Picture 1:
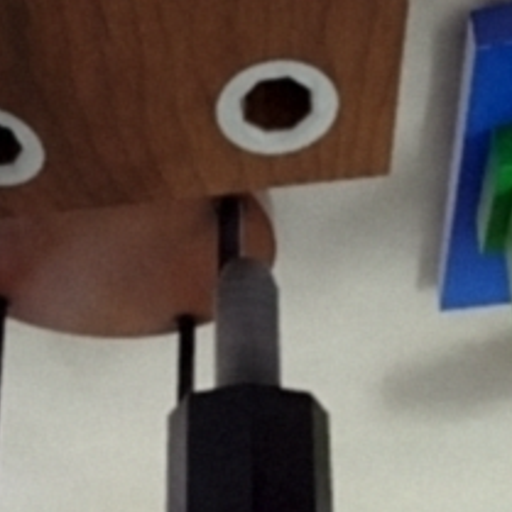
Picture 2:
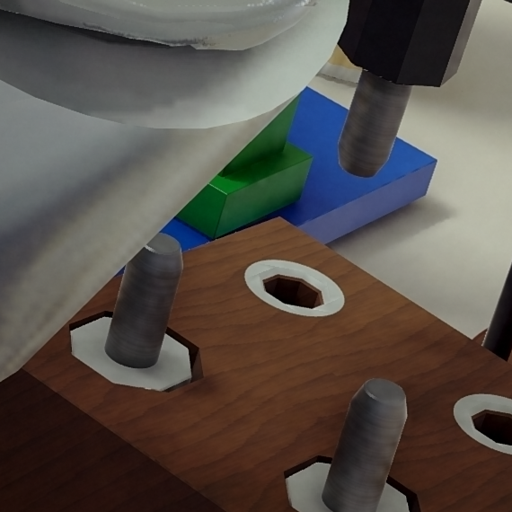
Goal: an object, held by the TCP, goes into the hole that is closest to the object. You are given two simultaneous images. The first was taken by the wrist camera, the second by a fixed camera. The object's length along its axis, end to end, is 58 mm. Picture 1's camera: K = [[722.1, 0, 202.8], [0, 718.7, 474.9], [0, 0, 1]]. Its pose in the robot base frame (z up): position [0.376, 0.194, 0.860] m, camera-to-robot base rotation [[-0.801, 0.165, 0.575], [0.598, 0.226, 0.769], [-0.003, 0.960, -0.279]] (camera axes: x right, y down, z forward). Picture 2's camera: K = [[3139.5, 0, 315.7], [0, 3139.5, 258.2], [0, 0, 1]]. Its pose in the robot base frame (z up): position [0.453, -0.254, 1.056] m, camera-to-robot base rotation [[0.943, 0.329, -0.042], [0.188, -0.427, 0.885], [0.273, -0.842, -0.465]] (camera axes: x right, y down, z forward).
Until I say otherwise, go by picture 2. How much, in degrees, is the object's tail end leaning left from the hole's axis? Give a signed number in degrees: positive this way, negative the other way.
-1
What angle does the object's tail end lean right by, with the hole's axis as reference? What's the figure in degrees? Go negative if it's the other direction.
1
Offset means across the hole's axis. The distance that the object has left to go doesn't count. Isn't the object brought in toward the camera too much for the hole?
Yes
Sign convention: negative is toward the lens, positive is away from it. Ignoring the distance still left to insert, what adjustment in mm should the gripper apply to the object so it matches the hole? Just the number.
3.4
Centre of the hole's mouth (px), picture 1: (276, 110)
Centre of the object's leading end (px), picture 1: (246, 268)
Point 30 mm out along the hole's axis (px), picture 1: (281, 267)
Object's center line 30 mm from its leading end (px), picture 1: (248, 451)
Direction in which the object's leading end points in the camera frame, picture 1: [0.01, -0.96, 0.27]
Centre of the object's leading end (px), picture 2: (357, 168)
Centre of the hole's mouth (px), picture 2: (294, 287)
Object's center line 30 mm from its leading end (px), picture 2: (404, 28)
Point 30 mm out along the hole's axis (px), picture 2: (337, 154)
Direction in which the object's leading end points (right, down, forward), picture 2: [-0.28, 0.84, 0.46]
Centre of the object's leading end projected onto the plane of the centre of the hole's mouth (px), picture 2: (313, 302)
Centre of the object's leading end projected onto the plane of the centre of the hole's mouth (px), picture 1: (243, 111)
